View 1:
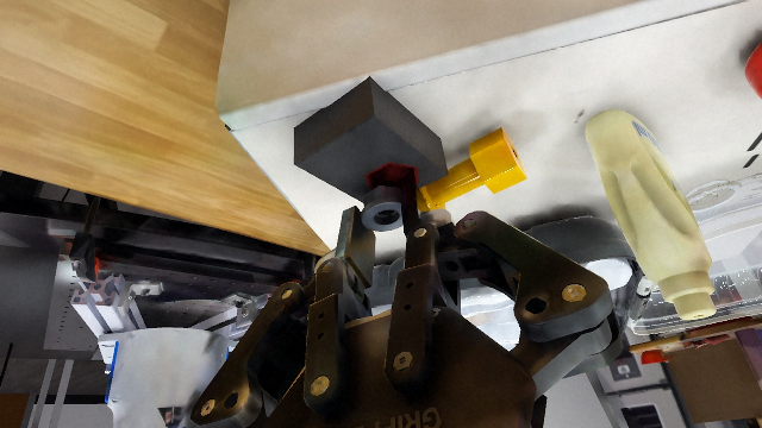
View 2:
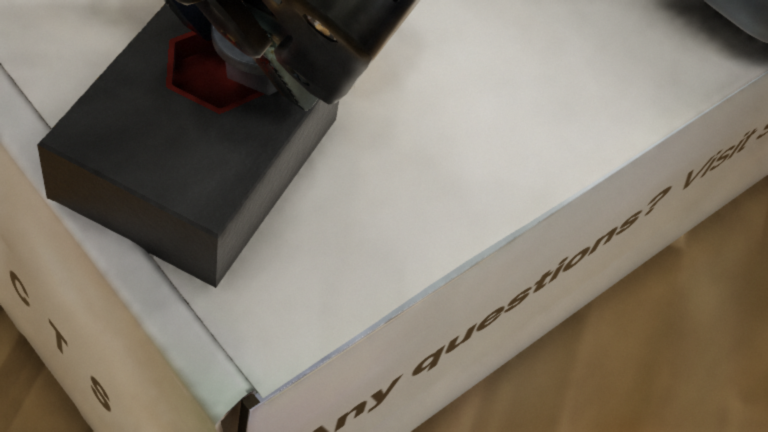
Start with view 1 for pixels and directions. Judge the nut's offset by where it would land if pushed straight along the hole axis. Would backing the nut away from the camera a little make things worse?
Yes
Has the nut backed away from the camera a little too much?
Yes
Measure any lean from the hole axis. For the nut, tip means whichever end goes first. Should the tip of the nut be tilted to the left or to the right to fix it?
The tip should be tilted to the right.
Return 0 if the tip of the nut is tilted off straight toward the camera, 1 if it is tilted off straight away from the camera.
1
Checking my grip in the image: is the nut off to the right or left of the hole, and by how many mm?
Left, 5.8 mm
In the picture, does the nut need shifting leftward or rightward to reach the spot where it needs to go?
It needs shifting rightward.
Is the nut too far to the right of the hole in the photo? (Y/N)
N
